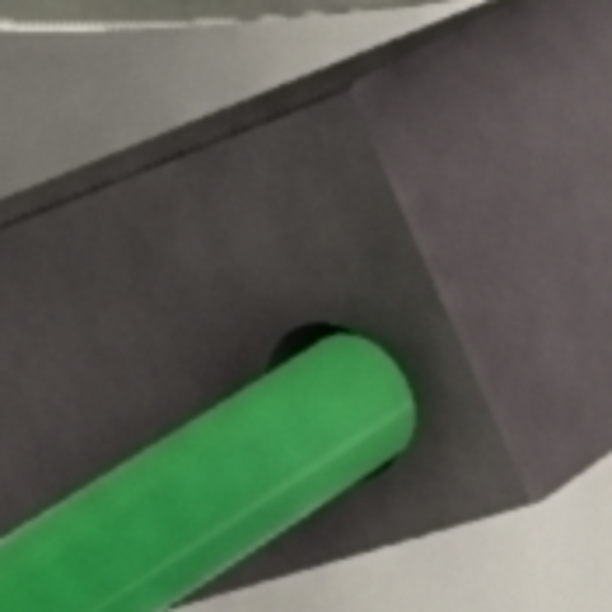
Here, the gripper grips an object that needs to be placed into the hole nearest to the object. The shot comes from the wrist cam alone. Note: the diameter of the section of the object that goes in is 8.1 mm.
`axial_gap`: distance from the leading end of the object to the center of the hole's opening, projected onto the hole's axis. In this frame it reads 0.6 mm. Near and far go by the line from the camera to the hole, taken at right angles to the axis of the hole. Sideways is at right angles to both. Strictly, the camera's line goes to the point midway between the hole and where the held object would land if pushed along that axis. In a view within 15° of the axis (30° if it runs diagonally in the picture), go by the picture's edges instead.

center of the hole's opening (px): (334, 402)
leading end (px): (360, 396)
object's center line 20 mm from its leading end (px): (147, 535)
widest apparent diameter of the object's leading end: 136 px
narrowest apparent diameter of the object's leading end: 93 px
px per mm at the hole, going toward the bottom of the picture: 16.6
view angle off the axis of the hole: 40 degrees
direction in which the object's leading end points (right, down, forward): [0.65, -0.31, 0.69]
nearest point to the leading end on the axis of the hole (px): (329, 405)
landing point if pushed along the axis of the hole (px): (365, 393)

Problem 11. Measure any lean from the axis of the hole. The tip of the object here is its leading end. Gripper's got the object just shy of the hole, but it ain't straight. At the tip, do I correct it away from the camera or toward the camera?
Away

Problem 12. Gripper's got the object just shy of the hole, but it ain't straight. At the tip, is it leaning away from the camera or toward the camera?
Toward

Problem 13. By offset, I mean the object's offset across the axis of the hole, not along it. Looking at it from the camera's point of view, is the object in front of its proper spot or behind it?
front
